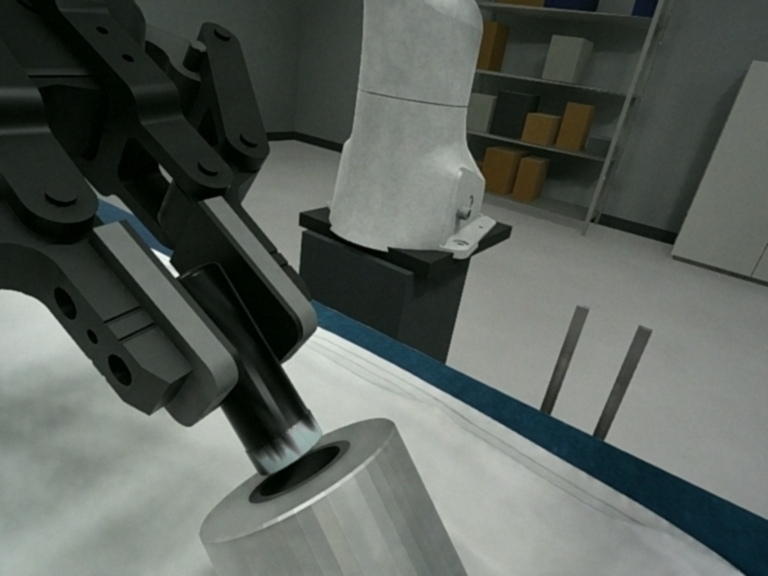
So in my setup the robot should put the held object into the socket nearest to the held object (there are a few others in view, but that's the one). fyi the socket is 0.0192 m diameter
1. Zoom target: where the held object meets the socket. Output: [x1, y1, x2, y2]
[100, 190, 420, 510]
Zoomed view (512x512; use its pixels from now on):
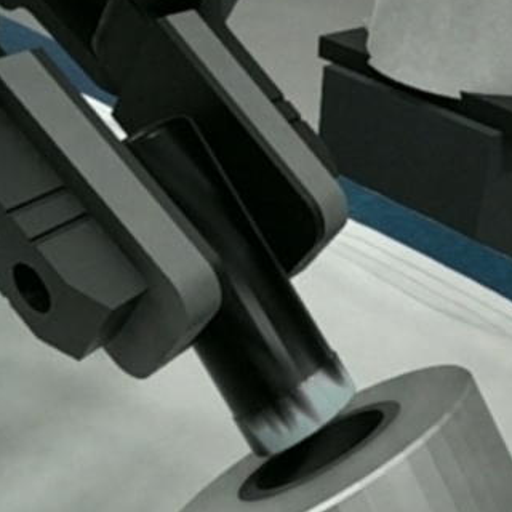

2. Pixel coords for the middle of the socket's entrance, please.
(320, 447)

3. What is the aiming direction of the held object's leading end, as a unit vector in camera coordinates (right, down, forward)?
[0.49, 0.87, 0.06]

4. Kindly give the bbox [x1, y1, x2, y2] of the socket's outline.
[254, 409, 384, 489]

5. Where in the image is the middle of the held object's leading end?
(306, 420)

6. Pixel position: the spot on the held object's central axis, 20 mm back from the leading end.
(231, 295)

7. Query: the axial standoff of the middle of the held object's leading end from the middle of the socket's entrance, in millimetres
4.1

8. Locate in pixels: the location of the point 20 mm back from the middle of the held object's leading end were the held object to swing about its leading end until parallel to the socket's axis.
(243, 288)

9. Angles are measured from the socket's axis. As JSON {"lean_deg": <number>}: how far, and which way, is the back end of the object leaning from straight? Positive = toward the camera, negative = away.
{"lean_deg": 3}

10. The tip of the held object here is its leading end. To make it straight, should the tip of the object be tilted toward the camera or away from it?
The tip should be tilted 3° toward the camera.

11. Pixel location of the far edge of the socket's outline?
(313, 433)

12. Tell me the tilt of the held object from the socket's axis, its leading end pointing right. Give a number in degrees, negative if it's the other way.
5
